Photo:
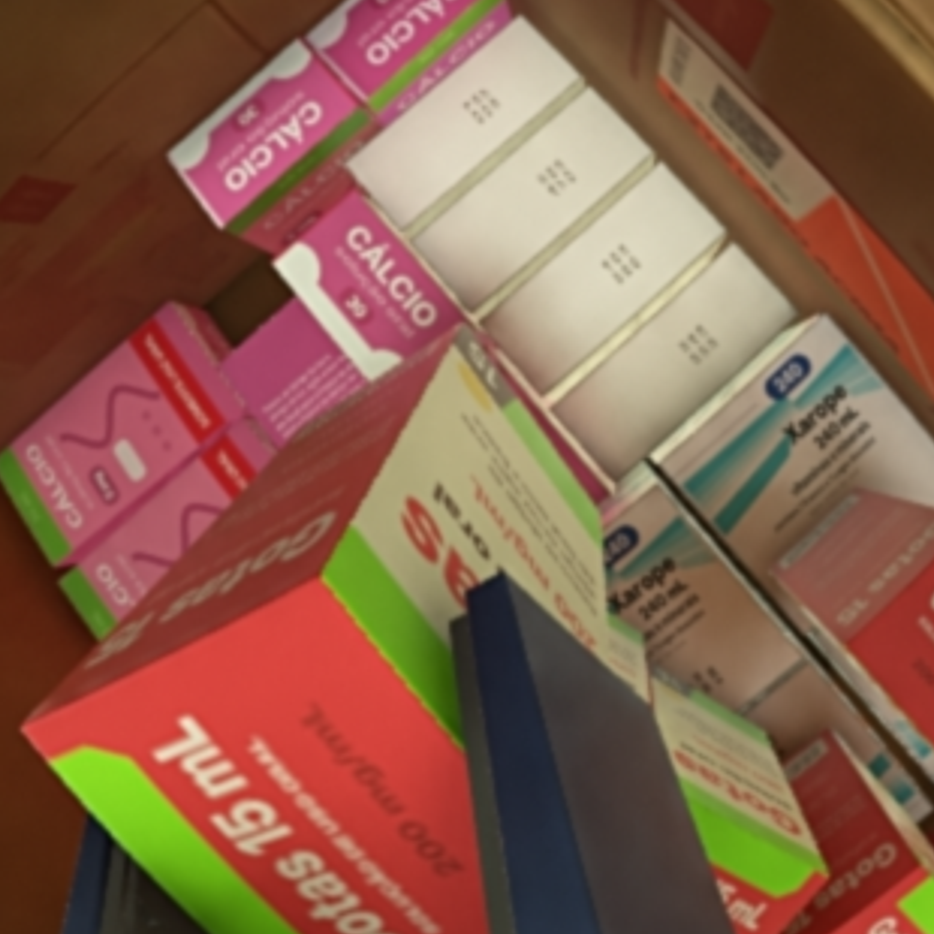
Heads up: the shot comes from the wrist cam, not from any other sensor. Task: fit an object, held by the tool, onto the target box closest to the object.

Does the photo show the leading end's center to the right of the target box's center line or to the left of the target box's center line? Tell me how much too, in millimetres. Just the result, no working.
Right, 4.8 mm
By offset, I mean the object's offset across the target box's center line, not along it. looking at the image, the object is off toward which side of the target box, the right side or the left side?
the right side
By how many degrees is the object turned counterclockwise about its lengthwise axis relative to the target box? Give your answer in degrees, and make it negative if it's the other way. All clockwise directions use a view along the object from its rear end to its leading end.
-7
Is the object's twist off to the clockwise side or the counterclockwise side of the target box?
clockwise
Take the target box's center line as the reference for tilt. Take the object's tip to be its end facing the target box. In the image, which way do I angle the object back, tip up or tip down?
Tip down
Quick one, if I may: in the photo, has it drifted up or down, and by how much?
Up, 3.0 mm
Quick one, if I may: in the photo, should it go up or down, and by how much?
Down, 3.0 mm
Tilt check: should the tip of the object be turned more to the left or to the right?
right
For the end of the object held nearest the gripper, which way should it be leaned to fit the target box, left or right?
left
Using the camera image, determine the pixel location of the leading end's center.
x=449, y=472
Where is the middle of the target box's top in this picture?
x=503, y=458
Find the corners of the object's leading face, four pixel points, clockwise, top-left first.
x=299, y=426, x=464, y=319, x=601, y=514, x=435, y=609
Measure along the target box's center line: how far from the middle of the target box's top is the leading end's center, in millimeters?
Hard to tell from nearly end-on: about 108 to 135 mm. A look from the side would settle it.
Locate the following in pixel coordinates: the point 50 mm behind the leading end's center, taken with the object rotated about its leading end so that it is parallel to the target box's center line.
x=370, y=498
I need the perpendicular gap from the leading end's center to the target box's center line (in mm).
5.6 mm
